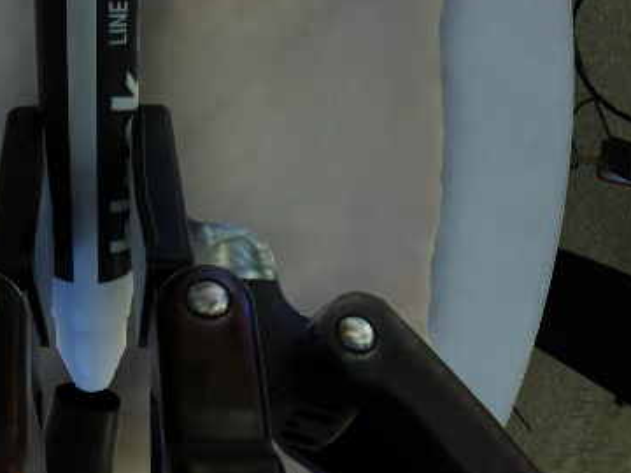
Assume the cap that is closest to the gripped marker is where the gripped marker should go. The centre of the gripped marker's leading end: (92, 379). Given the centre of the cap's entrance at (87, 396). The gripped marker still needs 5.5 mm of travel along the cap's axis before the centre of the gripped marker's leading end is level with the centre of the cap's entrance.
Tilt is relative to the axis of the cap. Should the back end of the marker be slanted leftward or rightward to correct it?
It should be slanted rightward.

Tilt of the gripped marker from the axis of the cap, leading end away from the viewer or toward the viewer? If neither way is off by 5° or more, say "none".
away

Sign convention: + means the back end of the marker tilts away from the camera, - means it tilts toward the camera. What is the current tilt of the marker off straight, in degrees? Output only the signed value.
-15

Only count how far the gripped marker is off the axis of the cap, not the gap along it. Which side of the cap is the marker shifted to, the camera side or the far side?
The camera side, 2.7 mm.

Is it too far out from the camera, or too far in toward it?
Too far in toward the camera, 2.7 mm.
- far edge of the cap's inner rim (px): (90, 383)
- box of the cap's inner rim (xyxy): [55, 382, 119, 412]
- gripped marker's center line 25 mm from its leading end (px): (90, 278)
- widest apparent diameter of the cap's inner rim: 65 px
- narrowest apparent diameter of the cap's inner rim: 28 px
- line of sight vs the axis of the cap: 64°
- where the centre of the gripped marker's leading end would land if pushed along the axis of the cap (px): (87, 402)
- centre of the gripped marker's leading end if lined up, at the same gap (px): (92, 374)
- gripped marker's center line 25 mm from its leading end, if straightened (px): (113, 269)
